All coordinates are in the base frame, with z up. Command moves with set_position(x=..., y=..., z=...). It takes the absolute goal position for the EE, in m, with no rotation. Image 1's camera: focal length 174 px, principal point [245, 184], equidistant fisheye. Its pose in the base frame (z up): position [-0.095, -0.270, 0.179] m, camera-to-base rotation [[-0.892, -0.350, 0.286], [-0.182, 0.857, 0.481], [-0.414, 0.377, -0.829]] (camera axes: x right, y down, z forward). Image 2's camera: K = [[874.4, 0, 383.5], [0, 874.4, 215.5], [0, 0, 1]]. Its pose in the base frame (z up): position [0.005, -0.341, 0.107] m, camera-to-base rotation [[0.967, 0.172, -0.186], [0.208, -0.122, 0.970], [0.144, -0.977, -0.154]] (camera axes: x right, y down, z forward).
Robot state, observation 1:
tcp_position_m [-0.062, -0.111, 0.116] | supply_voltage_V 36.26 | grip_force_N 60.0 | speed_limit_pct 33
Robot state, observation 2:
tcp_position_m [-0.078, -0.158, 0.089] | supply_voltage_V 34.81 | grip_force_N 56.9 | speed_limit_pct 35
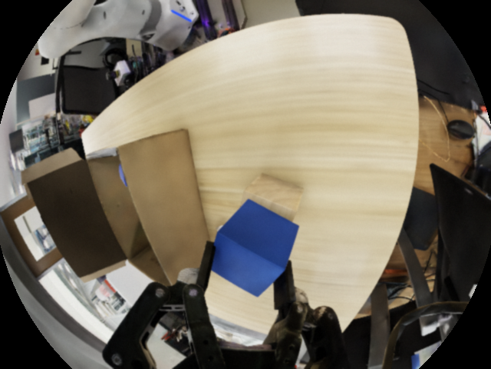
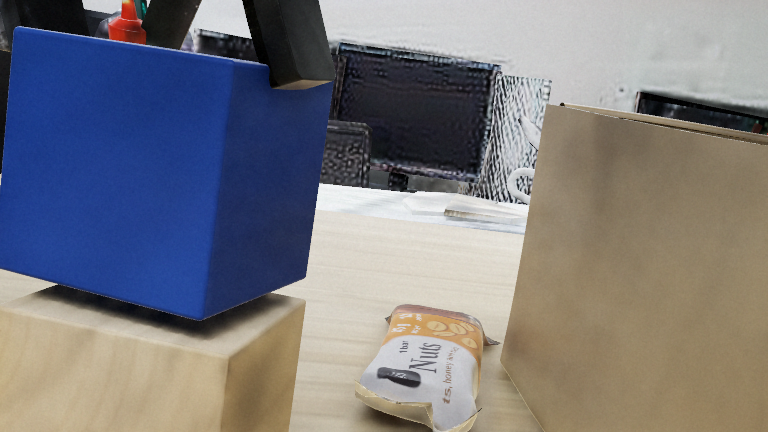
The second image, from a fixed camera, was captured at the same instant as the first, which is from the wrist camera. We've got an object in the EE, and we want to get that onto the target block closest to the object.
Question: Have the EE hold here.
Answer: set_position(x=-0.078, y=-0.158, z=0.089)
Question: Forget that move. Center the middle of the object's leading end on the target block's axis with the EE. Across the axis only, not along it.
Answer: set_position(x=-0.074, y=-0.163, z=0.089)
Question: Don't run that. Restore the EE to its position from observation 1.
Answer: set_position(x=-0.062, y=-0.111, z=0.116)
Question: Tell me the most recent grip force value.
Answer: 56.9 N
